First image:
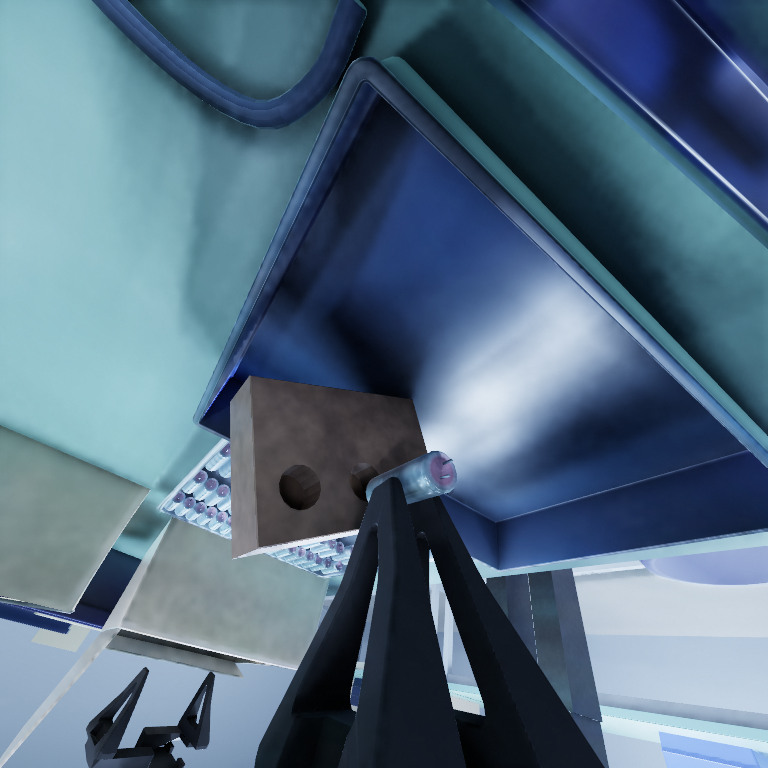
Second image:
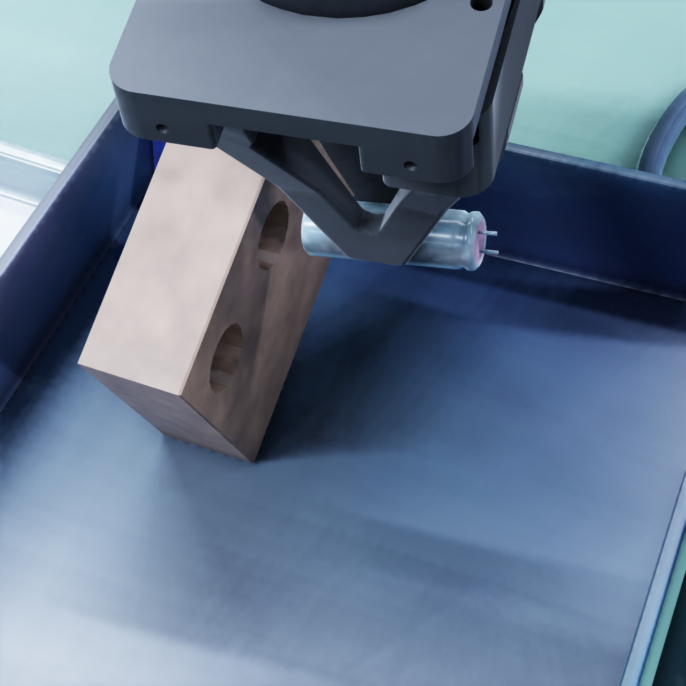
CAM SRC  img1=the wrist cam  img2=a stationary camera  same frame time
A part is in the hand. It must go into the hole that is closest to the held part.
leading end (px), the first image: (379, 493)
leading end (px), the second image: (310, 226)
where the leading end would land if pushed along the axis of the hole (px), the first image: (364, 500)
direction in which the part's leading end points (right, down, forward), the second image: [-0.95, -0.10, 0.30]
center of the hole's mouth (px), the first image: (366, 481)
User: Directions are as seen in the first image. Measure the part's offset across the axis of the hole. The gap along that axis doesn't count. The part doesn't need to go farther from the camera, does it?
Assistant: Yes, it does.
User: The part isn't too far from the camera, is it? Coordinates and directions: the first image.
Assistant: No, it isn't.
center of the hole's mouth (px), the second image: (273, 236)
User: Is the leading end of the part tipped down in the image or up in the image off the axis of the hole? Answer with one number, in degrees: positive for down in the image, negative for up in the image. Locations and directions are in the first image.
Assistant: -0.8
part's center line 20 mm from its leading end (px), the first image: (406, 483)
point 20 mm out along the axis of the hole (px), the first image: (394, 468)
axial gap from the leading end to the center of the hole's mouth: 10.4 mm
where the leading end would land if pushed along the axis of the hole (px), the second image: (269, 214)
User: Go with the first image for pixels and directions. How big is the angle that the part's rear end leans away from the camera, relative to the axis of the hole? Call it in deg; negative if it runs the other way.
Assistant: -10.0
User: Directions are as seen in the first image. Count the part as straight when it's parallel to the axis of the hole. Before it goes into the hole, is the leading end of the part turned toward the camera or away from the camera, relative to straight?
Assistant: away
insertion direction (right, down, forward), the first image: [-0.62, 0.47, 0.63]
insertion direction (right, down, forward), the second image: [-0.92, -0.27, 0.29]
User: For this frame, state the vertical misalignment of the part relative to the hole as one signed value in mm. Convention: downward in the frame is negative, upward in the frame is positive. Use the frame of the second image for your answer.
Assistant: +4.6 mm
